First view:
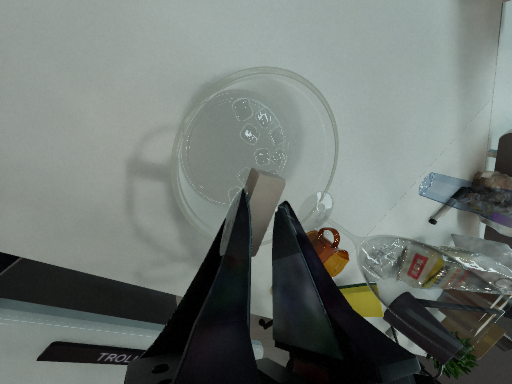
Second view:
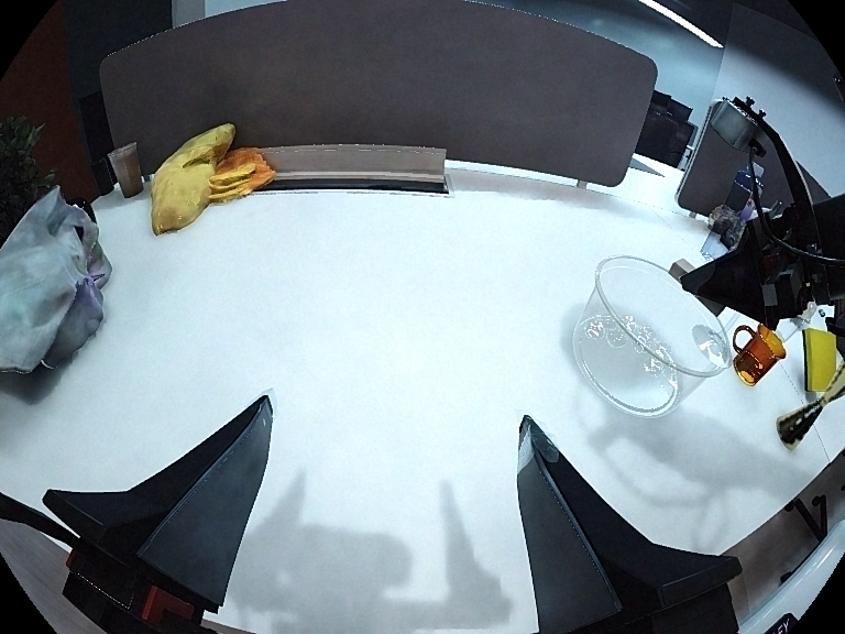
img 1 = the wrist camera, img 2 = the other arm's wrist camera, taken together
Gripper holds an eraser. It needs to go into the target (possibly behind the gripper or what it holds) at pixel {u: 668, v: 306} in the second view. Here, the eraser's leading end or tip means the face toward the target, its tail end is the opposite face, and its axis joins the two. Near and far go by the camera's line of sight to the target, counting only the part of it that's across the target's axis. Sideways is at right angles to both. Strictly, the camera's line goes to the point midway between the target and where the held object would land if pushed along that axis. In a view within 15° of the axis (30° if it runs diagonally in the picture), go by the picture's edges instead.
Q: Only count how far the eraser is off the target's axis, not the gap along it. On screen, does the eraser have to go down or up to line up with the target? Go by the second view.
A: Up
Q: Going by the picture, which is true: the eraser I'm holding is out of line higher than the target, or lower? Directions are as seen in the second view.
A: lower
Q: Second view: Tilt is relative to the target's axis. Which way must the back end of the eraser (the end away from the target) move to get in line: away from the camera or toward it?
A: Away from the camera
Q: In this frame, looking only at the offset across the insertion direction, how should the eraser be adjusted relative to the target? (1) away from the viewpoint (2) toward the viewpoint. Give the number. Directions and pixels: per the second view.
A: 1
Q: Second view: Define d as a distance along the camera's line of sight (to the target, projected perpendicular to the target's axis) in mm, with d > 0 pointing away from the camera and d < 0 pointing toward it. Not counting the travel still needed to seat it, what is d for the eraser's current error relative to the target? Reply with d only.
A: -31.5
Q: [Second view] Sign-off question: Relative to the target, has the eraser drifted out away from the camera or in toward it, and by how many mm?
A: In toward the camera, 31.5 mm
